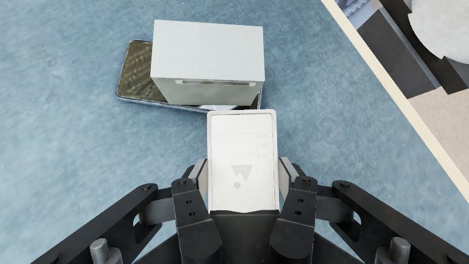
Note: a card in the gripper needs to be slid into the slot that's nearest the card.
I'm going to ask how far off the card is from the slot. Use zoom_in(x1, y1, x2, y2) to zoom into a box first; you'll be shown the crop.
zoom_in(160, 30, 360, 230)
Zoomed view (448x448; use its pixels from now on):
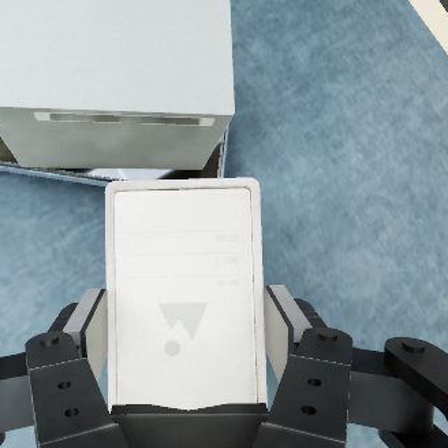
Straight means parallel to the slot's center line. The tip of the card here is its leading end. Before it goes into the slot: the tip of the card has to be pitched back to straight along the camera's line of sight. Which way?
Away from the lens
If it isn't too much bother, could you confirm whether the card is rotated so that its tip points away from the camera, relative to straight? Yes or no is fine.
No
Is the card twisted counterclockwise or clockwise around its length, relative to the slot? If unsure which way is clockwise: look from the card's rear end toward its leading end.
Counterclockwise
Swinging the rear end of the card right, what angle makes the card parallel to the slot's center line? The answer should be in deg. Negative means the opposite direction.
-1
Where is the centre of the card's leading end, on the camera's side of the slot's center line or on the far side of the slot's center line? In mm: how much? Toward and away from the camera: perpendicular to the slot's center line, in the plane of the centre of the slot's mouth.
1 mm to the camera's side
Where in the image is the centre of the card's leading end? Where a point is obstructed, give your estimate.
[181, 180]
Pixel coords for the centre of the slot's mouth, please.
[126, 119]
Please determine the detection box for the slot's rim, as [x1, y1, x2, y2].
[46, 112, 203, 125]
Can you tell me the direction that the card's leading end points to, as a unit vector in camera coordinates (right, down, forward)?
[-0.02, -1.00, 0.05]
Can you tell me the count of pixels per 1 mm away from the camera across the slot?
1.2
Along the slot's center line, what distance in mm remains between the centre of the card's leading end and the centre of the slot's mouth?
24 mm
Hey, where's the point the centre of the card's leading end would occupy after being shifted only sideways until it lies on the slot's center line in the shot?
[125, 181]
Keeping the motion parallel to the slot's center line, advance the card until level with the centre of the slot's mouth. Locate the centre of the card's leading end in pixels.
[180, 117]
